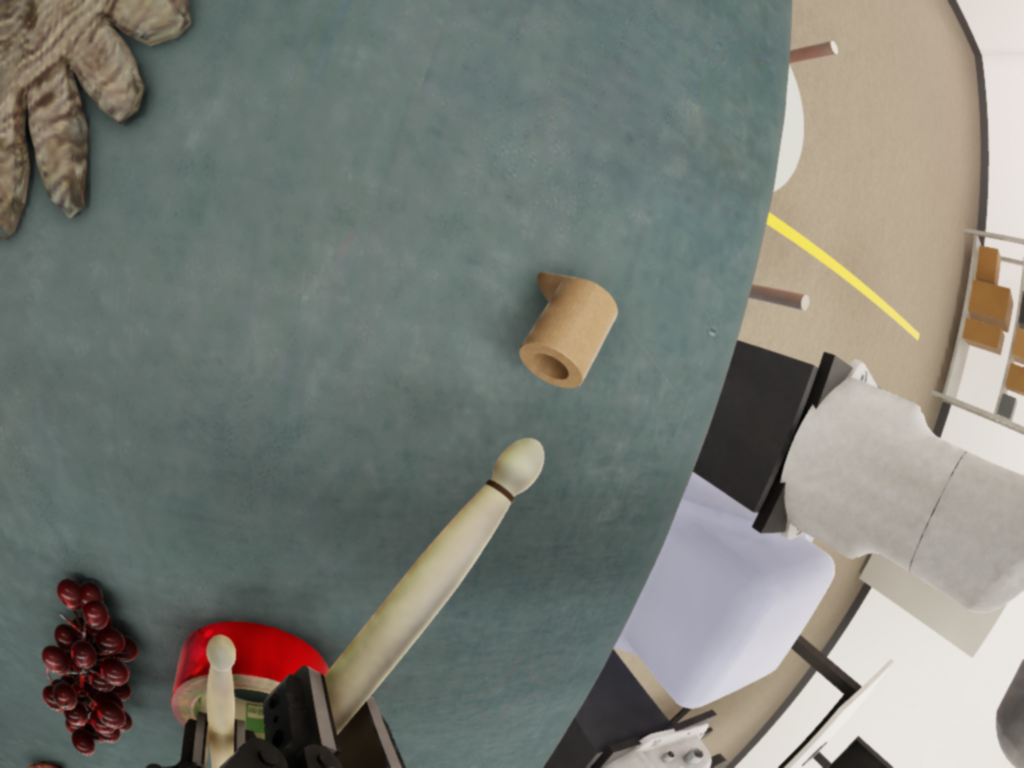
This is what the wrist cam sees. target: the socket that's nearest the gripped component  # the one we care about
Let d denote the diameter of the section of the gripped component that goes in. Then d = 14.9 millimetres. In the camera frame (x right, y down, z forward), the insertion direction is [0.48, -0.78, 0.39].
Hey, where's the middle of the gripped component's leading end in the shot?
[537, 441]
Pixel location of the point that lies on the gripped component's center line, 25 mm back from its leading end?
[495, 497]
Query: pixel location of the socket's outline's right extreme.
[568, 376]
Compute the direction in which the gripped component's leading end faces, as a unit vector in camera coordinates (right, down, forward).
[0.58, -0.73, 0.36]
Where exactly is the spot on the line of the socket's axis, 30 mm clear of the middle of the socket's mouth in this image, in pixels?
[514, 427]
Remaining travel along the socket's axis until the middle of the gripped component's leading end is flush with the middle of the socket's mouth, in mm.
33.5 mm
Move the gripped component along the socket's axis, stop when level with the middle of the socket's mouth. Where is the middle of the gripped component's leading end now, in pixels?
[577, 368]
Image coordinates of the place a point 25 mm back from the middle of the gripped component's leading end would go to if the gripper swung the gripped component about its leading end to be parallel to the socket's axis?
[503, 502]
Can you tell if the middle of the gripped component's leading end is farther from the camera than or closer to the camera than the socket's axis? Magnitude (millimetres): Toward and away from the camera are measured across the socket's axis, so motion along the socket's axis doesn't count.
9.8 mm closer
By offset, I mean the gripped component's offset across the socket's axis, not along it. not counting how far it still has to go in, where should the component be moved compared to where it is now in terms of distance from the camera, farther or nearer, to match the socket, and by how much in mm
farther, 9.8 mm
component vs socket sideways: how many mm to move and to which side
9.6 mm, left
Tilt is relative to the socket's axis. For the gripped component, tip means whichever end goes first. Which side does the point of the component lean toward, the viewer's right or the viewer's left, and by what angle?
The viewer's right, 6.7°
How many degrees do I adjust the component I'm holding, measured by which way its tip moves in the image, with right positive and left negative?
-6.7°
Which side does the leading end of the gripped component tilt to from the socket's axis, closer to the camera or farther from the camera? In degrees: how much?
1.5 degrees closer
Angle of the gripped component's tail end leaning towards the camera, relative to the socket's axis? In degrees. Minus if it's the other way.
-1.5
